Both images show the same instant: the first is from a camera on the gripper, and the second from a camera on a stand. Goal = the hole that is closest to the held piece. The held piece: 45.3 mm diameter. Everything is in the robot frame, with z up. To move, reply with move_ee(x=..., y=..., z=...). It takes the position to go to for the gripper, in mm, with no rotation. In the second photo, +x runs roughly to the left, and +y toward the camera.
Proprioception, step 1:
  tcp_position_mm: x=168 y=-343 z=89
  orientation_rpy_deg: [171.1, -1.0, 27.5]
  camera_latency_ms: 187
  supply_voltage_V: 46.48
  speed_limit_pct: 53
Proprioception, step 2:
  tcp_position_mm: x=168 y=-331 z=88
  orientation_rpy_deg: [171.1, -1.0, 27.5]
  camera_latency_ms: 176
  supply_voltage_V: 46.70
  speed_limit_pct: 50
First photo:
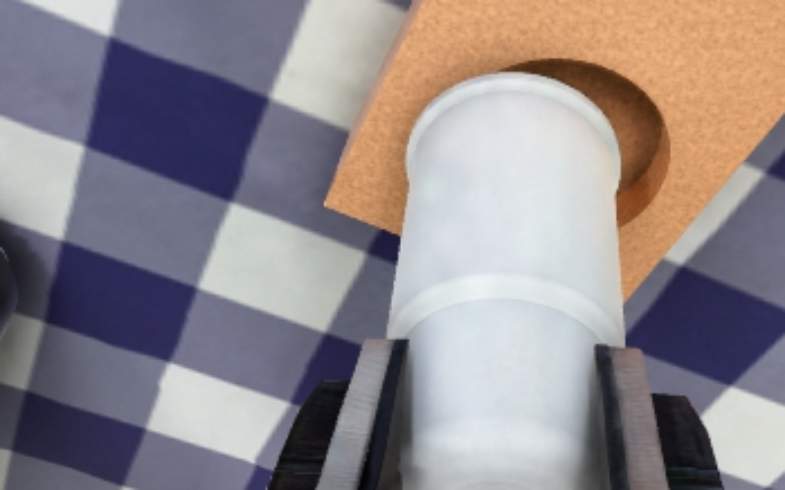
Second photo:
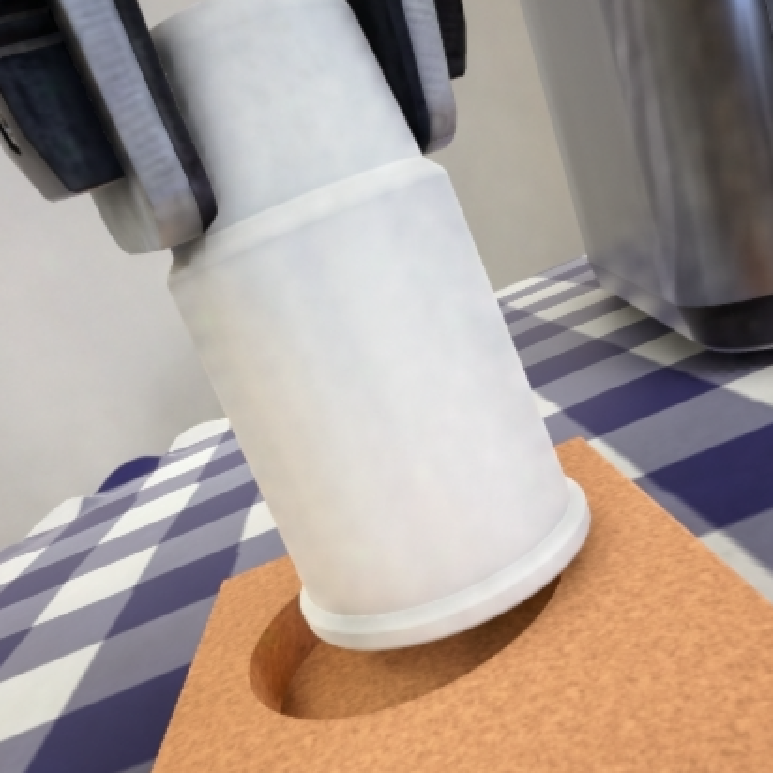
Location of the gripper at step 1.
x=168 y=-343 z=89
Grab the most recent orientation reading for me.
[171.1, -1.0, 27.5]
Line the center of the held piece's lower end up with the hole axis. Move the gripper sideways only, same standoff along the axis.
move_ee(x=176, y=-328, z=88)
